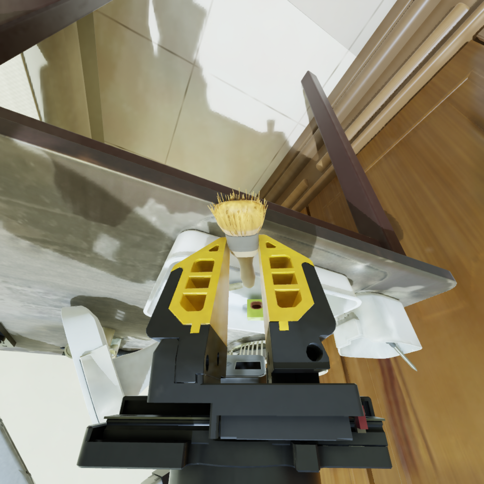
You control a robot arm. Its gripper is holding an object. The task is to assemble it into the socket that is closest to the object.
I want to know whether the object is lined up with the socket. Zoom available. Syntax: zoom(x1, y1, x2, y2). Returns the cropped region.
zoom(210, 250, 310, 350)
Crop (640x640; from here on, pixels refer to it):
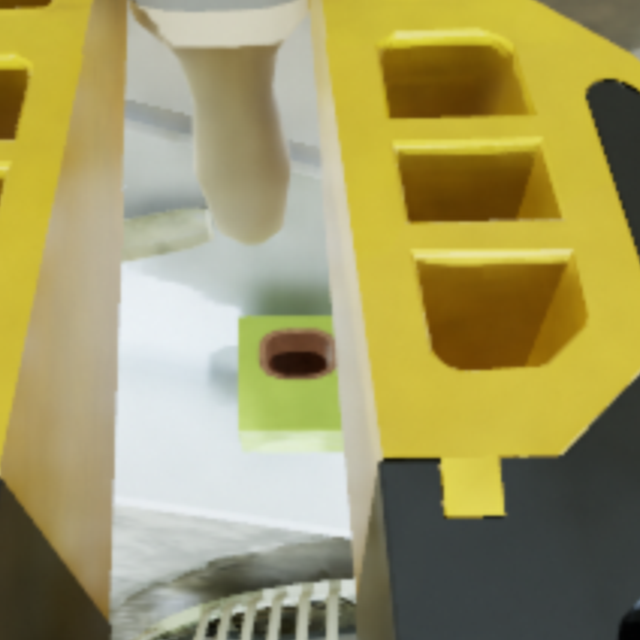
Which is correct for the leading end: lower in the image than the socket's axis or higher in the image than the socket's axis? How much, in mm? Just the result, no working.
Lower, 4.5 mm
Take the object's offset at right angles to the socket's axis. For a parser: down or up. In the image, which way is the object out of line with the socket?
down
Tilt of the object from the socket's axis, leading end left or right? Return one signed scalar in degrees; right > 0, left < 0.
1
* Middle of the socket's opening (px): (298, 353)
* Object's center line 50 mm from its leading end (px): (236, 121)
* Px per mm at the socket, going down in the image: 4.5
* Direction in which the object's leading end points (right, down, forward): [0.06, 0.43, 0.90]
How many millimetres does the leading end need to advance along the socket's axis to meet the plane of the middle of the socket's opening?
Unclear when looking along the axis: roughly 124 to 161 mm. A side view would settle it.
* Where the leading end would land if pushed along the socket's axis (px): (265, 374)
